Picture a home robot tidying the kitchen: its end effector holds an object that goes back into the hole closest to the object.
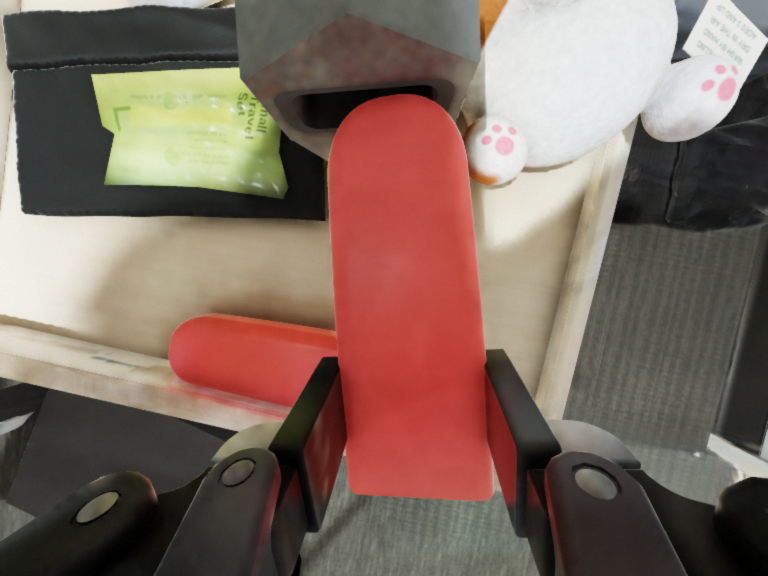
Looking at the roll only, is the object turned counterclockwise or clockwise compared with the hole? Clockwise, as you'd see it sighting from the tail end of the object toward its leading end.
counterclockwise
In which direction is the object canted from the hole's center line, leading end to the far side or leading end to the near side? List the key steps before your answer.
If it were straight, the object would be seen about 61° from end-on
It's seen about 67° from end-on
Its tail end leans 67 - 61 = 6° to the far side, so its leading end points to the near side
Answer: near side
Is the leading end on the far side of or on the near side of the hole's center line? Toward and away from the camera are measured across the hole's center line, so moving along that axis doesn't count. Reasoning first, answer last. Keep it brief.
Leading end at (391, 104), hole at (365, 109)
Gap along the axis ≈ 0.5 mm
Pushed straight in, it lands at (391, 102)
Its miss has a component of 5.7 px to the near side
Scale that way ≈ 2.17 px/mm
Offset = 5.7 / 2.17 = 2.6 mm
Answer: near side
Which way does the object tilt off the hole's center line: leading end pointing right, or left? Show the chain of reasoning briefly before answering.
Leading end at (391, 104)
50 mm back along its center line: (405, 297)
If it were straight, that would be at (399, 300)
The difference has a component of 6.6 px right
At about 3.68 px/mm, that's 6.6 / 3.68 = 1.8 mm
Its tail end leans asin(1.8 / 50) = 2° that way, so its leading end points left
Answer: left
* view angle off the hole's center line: 62°
